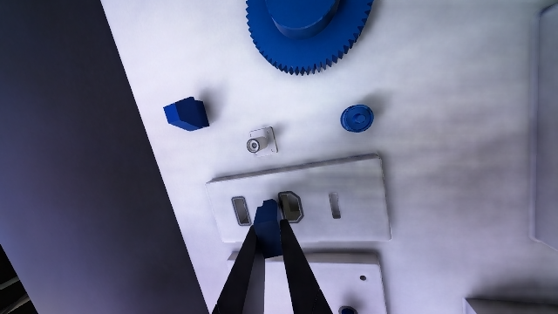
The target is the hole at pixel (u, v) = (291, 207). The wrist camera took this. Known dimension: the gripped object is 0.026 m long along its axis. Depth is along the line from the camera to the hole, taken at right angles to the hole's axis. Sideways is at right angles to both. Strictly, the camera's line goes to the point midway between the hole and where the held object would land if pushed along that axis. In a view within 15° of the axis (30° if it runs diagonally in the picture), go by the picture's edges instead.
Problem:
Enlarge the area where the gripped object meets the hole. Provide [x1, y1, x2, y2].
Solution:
[220, 170, 320, 270]
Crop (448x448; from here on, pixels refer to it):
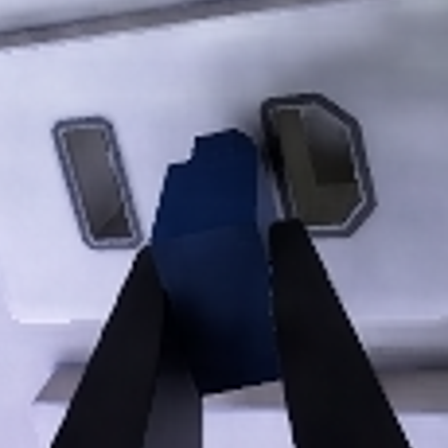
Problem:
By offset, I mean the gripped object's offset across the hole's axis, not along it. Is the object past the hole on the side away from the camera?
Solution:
Yes
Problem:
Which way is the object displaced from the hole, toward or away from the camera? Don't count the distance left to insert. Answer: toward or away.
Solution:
away
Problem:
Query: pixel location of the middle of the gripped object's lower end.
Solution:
(236, 180)
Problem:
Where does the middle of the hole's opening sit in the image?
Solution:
(319, 167)
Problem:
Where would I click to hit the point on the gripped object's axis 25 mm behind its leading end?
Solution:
(227, 304)
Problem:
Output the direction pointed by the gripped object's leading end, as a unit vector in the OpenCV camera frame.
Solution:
[0.00, -0.24, 0.97]
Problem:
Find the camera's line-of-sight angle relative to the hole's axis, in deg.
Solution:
31°
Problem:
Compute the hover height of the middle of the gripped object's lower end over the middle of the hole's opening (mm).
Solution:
2.9 mm
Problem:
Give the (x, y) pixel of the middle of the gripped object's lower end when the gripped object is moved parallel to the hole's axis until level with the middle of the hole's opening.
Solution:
(242, 170)
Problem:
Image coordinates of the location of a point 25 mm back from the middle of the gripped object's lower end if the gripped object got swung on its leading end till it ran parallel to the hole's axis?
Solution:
(169, 293)
